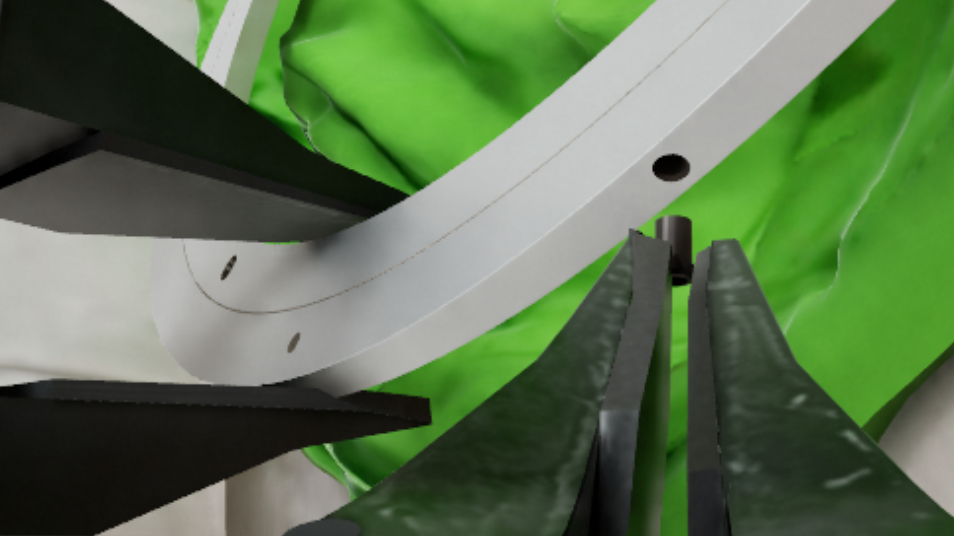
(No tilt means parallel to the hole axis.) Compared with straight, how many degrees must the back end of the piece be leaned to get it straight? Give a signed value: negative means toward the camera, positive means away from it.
-22°

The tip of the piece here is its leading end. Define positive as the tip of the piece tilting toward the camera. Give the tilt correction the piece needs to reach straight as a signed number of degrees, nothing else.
-22
